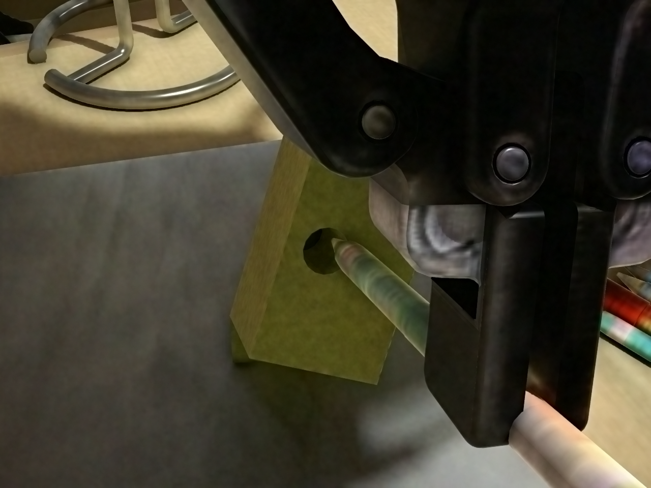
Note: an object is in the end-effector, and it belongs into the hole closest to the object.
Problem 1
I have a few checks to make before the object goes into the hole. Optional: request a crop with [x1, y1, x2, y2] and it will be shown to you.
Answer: [260, 160, 400, 300]
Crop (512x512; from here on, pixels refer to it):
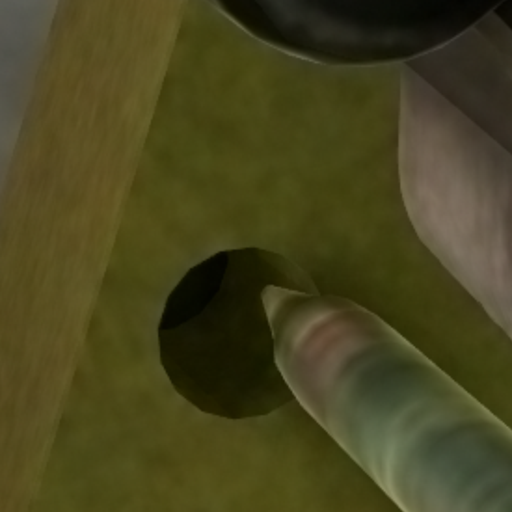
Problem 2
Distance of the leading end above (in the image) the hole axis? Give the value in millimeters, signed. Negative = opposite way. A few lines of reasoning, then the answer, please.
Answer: Leading end at (269, 293), hole at (243, 333)
Gap along the axis ≈ 0.1 mm
Pushed straight in, it lands at (269, 293)
Its miss has a component of 38.5 px toward the top of the picture
Scale that way ≈ 12.63 px/mm
Offset = 38.5 / 12.63 = 3.0 mm
So: +3.0
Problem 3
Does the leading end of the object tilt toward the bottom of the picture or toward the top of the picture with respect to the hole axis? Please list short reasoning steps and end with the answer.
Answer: Leading end at (269, 293)
50 mm back along its center line: (491, 504)
If it were straight, that would be at (491, 466)
The difference has a component of 38.9 px toward the bottom of the picture
At about 15.93 px/mm, that's 38.9 / 15.93 = 2.4 mm
Its back end leans asin(2.4 / 50) = 3° that way, so its leading end points toward the top of the picture
So: Up
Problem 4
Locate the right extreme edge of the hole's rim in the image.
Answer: (328, 328)
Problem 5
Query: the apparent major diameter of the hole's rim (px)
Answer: 177
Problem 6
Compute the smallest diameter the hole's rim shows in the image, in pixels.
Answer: 163
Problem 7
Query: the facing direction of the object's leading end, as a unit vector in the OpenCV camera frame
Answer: [-0.26, -0.26, 0.93]
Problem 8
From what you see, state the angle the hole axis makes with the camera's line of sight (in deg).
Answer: 20
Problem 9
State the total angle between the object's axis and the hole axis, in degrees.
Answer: 3
